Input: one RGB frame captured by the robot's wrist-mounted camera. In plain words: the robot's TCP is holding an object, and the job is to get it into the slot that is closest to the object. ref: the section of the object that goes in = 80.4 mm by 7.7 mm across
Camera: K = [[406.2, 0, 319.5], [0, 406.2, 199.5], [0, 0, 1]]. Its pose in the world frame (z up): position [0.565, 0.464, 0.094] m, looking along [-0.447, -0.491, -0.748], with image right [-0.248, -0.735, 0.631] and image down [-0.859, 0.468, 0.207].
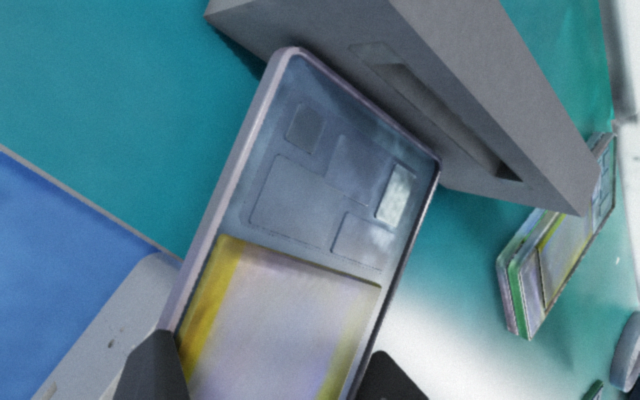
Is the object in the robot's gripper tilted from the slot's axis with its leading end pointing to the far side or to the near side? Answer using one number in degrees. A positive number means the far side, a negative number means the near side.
+1

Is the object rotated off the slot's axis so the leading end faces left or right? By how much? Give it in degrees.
0°

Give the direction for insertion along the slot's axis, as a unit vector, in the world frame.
[0.68, -0.73, 0.00]

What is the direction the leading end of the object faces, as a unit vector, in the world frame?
[0.67, -0.74, 0.00]

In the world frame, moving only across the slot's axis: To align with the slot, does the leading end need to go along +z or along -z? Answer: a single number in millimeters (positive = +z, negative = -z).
+19.3

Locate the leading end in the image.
(377, 111)

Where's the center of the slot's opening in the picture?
(461, 134)

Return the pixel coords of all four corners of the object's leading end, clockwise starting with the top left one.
(281, 43), (298, 40), (445, 159), (428, 157)

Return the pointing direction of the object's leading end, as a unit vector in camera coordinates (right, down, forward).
[0.38, -0.92, 0.07]

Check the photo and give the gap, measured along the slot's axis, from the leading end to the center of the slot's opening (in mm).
2.4

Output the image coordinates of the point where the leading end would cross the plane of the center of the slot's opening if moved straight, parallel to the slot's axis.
(380, 104)
